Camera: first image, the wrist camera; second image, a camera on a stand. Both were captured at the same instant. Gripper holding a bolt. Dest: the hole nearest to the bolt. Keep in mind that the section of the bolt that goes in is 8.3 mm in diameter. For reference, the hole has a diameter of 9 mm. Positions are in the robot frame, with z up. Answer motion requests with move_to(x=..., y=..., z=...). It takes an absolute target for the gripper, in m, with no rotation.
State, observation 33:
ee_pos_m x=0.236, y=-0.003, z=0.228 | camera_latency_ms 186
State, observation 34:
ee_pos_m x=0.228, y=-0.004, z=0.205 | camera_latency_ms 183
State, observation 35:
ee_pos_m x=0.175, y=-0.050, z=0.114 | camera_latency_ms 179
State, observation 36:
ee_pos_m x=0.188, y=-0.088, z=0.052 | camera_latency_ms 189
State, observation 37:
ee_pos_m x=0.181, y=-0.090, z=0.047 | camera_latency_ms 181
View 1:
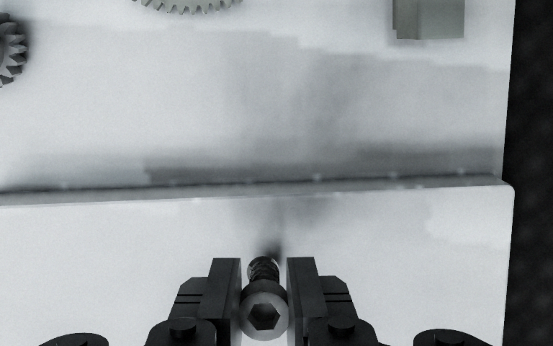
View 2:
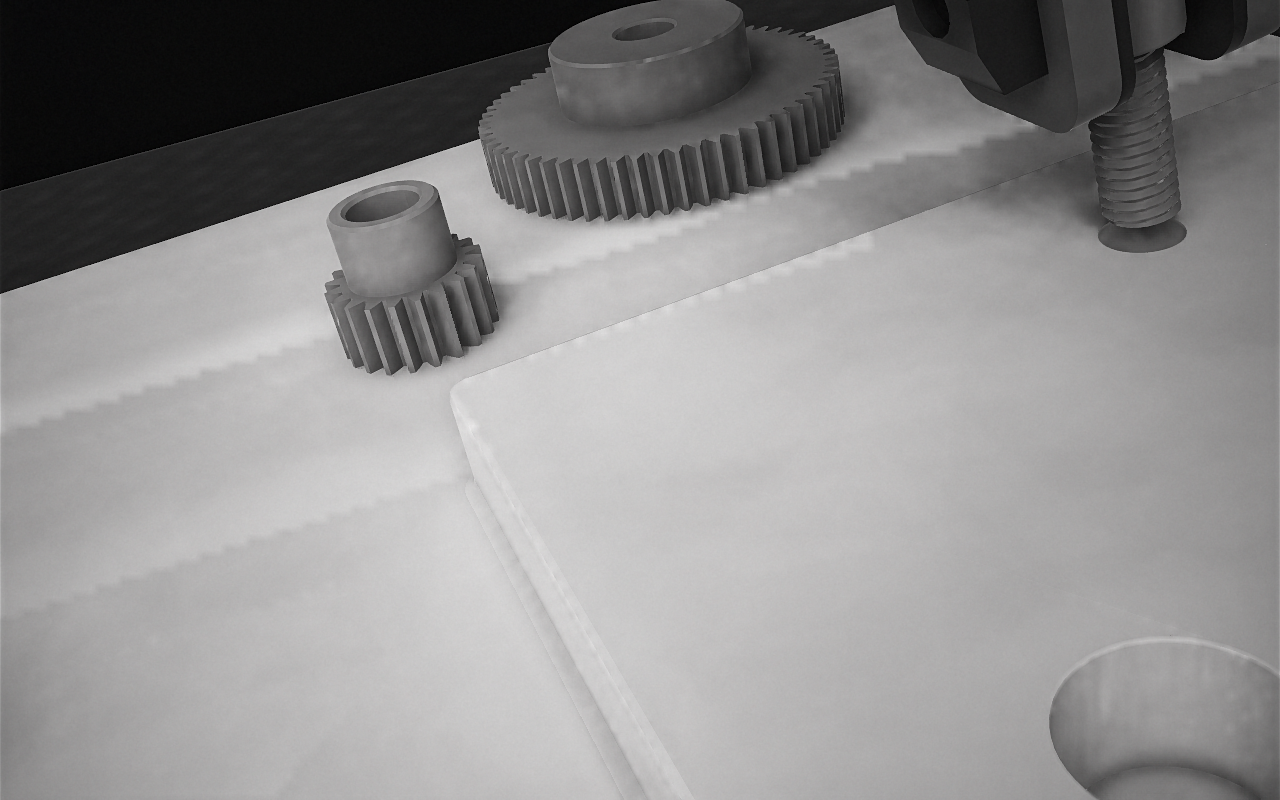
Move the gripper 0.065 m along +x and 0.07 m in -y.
move_to(x=0.246, y=-0.160, z=0.047)
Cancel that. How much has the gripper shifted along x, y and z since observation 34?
x=-0.047, y=-0.086, z=-0.158
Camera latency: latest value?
181 ms
